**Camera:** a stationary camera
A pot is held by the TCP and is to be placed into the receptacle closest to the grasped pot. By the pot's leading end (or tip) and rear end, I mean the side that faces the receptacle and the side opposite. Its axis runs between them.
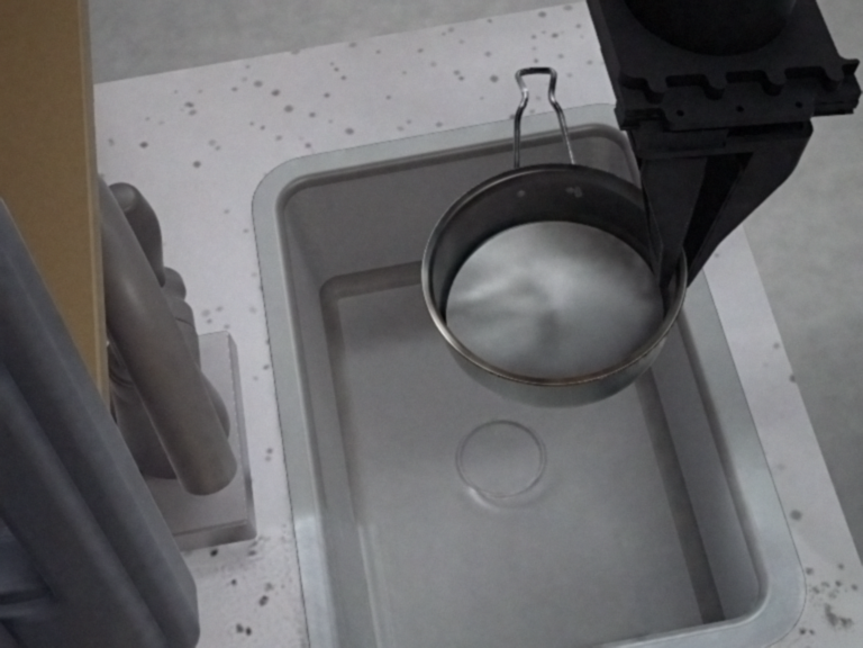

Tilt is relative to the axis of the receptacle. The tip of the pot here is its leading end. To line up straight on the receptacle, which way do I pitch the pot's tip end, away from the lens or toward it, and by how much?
Toward the lens, 2°
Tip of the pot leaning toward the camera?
No
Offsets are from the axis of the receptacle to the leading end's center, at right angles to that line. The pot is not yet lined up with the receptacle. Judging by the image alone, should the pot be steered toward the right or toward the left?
Toward the left
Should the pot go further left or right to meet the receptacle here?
left
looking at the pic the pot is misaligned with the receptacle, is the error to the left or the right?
to the right
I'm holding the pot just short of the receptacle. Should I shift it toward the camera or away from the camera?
I should shift it away from the camera.
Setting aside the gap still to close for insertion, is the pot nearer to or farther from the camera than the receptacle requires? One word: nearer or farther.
nearer
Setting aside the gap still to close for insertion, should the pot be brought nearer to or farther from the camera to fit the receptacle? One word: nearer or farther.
farther
